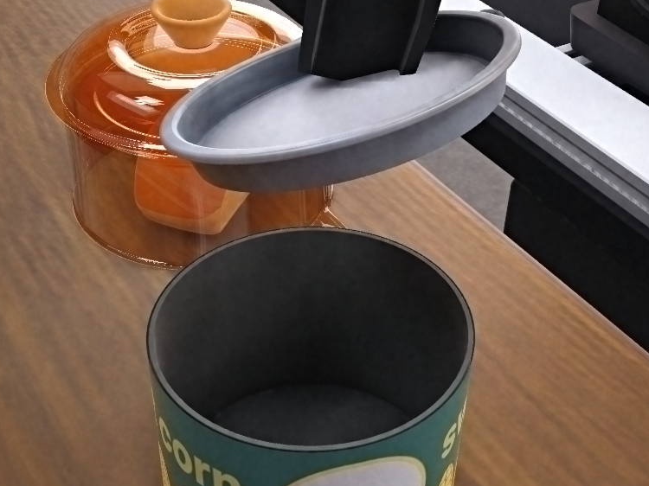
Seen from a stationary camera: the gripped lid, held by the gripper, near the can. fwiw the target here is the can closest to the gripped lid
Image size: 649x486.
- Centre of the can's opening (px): (313, 325)
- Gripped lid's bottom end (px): (349, 117)
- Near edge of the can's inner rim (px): (307, 448)
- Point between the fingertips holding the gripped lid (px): (355, 55)
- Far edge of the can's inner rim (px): (317, 230)
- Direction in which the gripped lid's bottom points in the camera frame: [0.25, 0.87, 0.43]
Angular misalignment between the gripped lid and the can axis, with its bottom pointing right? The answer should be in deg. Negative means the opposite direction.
+17
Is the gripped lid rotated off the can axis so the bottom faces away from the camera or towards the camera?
Towards
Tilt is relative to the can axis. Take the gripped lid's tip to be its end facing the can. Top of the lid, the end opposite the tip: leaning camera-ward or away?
Away
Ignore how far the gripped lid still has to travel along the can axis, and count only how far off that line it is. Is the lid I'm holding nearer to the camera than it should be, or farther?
It's farther than it should be.
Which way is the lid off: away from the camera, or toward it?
away
